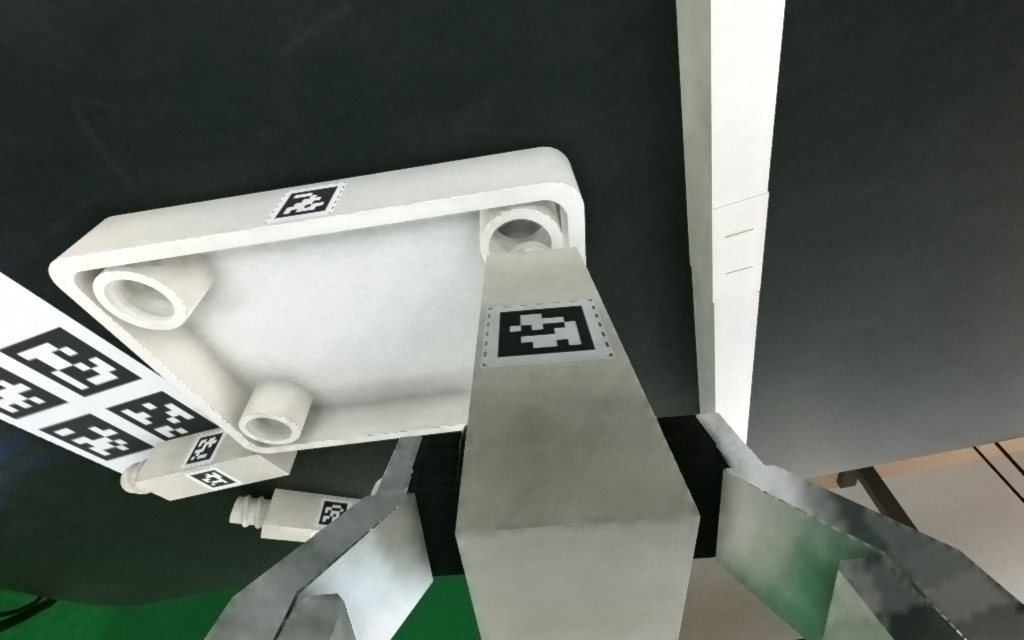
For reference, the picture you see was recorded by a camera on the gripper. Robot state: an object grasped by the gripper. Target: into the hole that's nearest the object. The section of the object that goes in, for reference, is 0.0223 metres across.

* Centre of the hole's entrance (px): (520, 246)
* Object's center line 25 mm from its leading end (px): (534, 291)
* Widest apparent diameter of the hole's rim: 62 px
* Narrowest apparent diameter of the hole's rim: 52 px
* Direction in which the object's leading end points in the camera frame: [-0.01, -0.48, 0.88]
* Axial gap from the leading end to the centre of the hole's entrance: 2.5 mm
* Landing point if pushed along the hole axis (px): (530, 261)
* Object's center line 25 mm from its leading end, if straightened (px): (536, 306)
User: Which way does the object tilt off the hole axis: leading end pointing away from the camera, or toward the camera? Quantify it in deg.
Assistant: 15 deg away
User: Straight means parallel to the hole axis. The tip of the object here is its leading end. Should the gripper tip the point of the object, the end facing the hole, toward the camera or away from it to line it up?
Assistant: Toward the camera
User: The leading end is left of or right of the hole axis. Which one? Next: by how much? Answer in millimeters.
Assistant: 3.2 mm right
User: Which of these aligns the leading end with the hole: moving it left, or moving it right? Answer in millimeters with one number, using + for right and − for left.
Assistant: -3.2
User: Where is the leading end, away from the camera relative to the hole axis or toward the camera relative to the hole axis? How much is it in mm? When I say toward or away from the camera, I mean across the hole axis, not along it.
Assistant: 7.5 mm away
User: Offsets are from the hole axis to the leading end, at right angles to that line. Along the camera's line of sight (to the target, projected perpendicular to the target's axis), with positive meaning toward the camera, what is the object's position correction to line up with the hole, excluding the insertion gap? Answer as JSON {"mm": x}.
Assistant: {"mm": 7.5}
